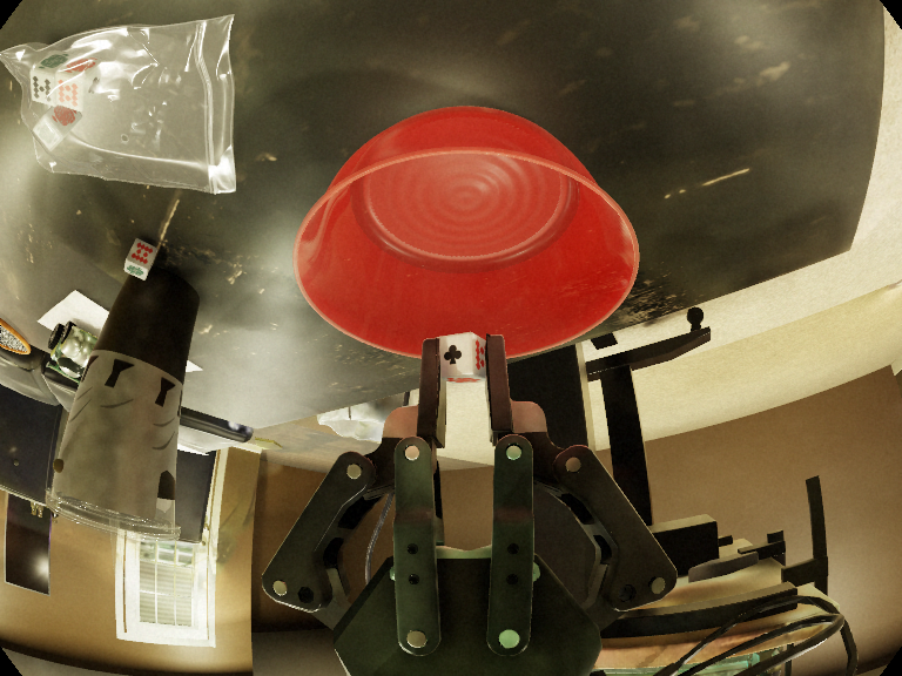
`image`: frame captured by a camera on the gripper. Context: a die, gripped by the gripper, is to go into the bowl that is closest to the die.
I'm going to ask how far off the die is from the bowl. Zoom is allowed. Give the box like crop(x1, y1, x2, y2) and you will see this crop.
crop(200, 0, 760, 560)
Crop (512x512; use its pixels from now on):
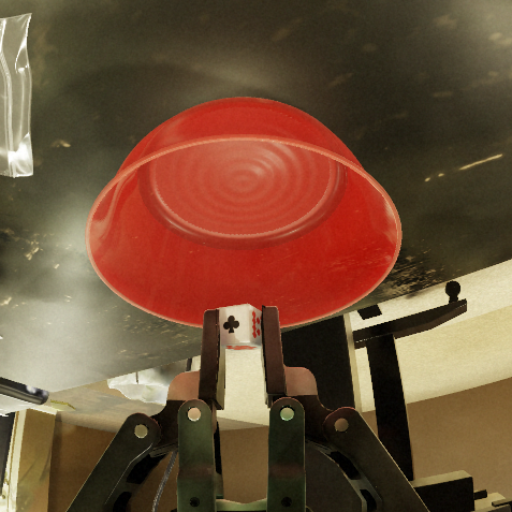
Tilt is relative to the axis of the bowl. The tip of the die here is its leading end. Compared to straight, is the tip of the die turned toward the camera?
Yes
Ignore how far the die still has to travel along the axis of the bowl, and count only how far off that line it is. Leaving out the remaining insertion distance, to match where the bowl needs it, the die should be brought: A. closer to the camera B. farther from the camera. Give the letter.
A
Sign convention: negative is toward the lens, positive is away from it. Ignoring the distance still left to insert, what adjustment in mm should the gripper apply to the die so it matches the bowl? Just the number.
-19.8
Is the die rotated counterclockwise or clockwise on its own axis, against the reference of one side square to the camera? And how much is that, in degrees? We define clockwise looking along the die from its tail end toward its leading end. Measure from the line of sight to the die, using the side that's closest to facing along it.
27.2° counterclockwise
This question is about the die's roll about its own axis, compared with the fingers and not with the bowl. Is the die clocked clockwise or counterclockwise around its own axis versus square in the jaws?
counterclockwise
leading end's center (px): (240, 310)
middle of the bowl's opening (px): (243, 268)
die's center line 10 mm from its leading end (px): (240, 333)
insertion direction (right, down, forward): [0.01, -0.89, 0.45]
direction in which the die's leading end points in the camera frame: [0.00, -0.96, 0.28]
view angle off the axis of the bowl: 56.5°
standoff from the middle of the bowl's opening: 7.4 mm
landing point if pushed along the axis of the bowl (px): (240, 294)
